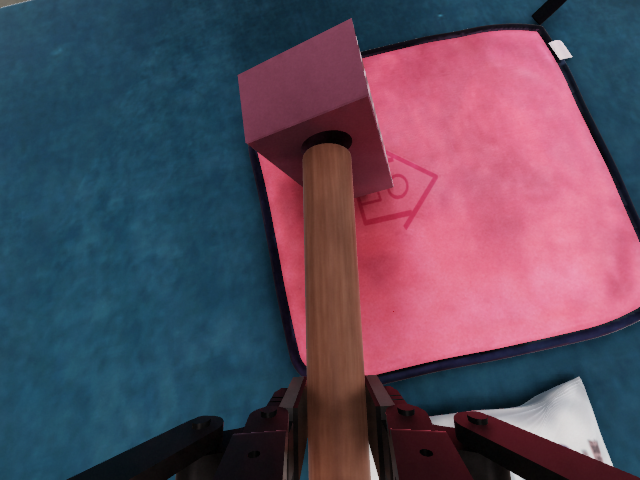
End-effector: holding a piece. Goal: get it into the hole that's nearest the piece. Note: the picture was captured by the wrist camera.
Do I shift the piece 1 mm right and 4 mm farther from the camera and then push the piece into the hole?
Not yet. That move goes the wrong way. Tilt the piece's tail end 7.3 deg right, pivoting on its leading end. Move the piece 1 mm right and 4 mm closer to the camera. Then push it straight in.
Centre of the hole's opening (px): [326, 146]
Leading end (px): [326, 154]
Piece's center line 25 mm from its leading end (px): [328, 200]
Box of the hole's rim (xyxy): [300, 130, 352, 159]
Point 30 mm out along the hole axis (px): [336, 202]
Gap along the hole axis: 2 mm
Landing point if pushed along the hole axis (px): [325, 150]
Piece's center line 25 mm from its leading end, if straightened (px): [335, 200]
